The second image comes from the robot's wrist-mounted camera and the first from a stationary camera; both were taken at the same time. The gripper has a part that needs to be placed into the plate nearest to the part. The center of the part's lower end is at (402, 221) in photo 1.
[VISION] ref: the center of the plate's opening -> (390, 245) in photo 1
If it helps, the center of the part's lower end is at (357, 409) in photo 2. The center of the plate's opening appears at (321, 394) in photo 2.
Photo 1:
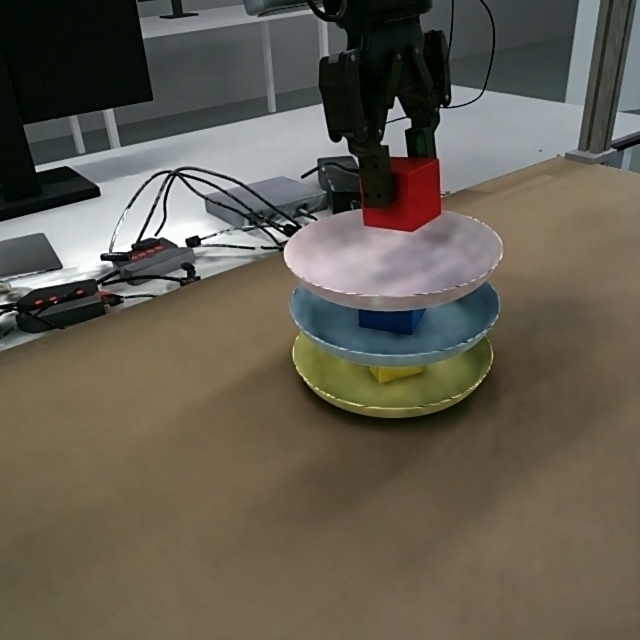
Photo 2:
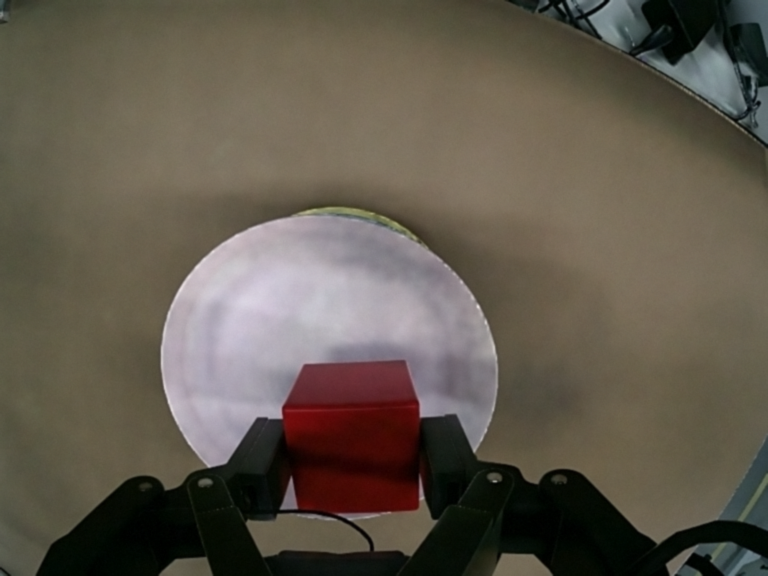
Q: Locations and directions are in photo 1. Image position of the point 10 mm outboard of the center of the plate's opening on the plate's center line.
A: (390, 234)

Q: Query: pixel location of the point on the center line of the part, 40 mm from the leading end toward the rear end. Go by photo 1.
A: (399, 175)

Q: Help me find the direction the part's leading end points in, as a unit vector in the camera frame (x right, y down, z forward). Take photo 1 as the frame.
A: [0.12, 0.89, 0.44]

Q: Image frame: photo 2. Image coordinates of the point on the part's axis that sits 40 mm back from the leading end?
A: (355, 451)

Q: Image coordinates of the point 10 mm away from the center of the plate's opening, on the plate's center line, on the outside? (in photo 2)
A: (318, 404)

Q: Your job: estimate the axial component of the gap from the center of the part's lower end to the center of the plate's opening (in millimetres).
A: 15.8 mm

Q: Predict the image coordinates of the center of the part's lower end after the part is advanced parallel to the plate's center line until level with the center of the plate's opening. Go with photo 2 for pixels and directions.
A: (358, 393)

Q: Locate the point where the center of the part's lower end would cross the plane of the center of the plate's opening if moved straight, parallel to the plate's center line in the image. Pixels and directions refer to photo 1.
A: (402, 238)

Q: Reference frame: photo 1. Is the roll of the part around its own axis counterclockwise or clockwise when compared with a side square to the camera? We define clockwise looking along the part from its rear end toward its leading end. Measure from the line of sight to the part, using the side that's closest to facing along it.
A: Clockwise

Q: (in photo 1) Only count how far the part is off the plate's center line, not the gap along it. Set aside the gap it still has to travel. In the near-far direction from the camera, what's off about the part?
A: It's too far from the camera.

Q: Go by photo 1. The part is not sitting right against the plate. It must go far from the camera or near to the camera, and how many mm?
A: Near to the camera, by 16.4 mm.

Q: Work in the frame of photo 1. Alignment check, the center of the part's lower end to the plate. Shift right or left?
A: Left

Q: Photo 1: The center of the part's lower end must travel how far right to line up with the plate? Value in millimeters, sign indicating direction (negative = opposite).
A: -10.3

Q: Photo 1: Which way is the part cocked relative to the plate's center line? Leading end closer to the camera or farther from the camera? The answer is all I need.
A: Closer

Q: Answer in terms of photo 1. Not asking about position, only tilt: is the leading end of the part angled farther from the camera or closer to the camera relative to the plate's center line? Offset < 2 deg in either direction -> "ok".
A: Closer

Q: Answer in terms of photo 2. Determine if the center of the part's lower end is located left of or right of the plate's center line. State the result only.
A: Right

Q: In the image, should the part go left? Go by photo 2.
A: Yes
